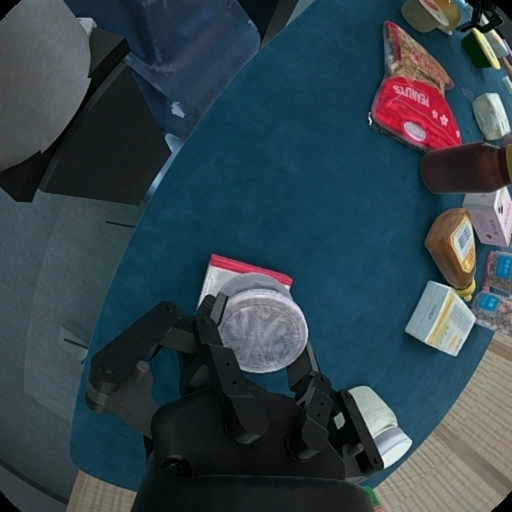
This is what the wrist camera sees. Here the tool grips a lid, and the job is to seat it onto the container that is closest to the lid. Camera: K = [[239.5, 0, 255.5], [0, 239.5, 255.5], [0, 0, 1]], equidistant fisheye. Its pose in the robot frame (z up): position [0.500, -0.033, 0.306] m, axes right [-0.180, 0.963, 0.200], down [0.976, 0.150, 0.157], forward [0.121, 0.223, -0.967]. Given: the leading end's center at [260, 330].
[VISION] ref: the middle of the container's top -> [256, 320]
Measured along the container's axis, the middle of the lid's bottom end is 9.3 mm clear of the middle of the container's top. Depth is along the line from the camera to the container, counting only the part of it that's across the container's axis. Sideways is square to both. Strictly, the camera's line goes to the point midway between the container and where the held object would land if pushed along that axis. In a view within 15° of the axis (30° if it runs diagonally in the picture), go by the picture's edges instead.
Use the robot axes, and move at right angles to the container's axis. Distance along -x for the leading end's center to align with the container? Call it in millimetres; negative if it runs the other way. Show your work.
Move right ≈ 1.3 mm, along [-0.56, 0.83, 0.00]
Move farther from the camera ≈ -3.7 mm, along [0.83, 0.56, 0.00]
x: 1.3 × -0.56 + -3.7 × 0.83 = -3.8 mm
=> 3.8

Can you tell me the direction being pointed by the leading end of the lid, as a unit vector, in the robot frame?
[-0.14, 0.19, -0.97]

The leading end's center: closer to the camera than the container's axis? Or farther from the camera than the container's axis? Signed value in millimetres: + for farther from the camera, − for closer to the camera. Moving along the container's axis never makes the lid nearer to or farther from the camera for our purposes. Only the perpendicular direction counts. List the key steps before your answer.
Leading end at [260, 330], container at [256, 320]
Gap along the axis ≈ 9.3 mm
Pushed straight on, it lands at [257, 325]
Its miss has a component of 4.6 px farther from the camera
Scale that way ≈ 1.23 px/mm
Offset = 4.6 / 1.23 = 3.7 mm
=> 3.7

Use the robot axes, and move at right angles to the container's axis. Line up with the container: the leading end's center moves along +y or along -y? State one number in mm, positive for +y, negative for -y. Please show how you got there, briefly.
Move right ≈ 1.3 mm, along [-0.56, 0.83, 0.00]
Move farther from the camera ≈ -3.7 mm, along [0.83, 0.56, 0.00]
y: 1.3 × 0.83 + -3.7 × 0.56 = -1.0 mm
=> -1.0

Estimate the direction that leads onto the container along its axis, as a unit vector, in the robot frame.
[0.00, 0.00, -1.00]

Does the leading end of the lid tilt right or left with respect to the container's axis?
Right

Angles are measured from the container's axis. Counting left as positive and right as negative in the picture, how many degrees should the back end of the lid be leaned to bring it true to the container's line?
-14°

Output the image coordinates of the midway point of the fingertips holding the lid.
[258, 328]

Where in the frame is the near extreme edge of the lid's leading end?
[241, 292]

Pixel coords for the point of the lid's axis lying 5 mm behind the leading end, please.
[260, 334]

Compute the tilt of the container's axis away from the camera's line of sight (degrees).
27°

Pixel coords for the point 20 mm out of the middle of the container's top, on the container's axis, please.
[263, 332]

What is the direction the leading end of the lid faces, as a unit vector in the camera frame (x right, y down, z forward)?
[0.02, -0.26, 0.97]
